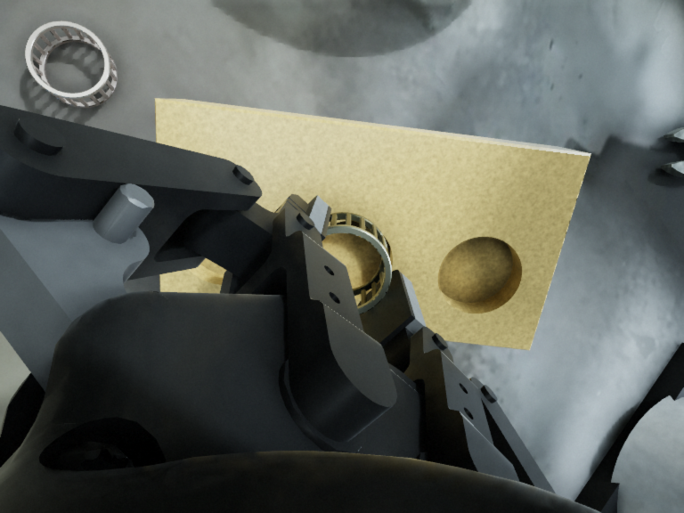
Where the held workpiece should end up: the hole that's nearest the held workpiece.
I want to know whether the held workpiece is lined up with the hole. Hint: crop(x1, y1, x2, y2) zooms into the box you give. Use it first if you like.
crop(230, 150, 450, 370)
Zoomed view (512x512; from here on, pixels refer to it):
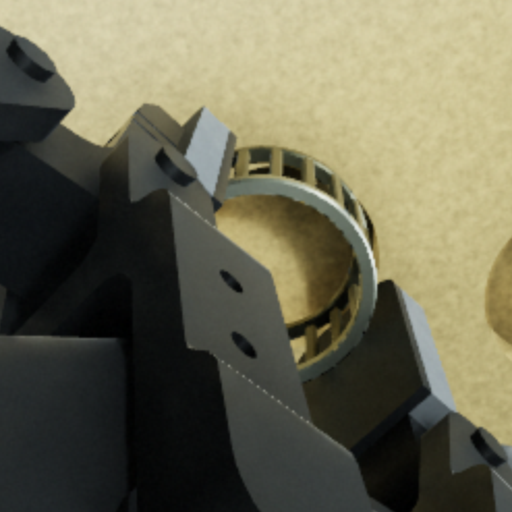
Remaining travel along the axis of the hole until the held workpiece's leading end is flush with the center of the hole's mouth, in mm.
16 mm
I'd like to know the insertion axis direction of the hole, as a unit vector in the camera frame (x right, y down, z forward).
[0.01, -0.34, 0.94]
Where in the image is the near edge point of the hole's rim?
(282, 165)
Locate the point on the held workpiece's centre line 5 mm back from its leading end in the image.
(263, 256)
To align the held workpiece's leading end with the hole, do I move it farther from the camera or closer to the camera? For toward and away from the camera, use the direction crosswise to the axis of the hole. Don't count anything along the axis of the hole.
farther
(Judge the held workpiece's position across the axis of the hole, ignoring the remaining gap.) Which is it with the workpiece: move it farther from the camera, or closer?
Move it farther from the camera, 9 mm.
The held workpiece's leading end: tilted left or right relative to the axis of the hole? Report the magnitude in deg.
right, 1°
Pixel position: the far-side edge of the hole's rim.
(280, 348)
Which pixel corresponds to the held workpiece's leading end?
(264, 245)
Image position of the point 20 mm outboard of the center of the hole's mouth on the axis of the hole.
(282, 303)
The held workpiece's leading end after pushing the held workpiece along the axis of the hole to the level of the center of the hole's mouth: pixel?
(265, 213)
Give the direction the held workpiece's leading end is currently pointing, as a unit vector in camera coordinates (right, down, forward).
[0.03, -0.36, 0.93]
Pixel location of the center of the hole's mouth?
(281, 260)
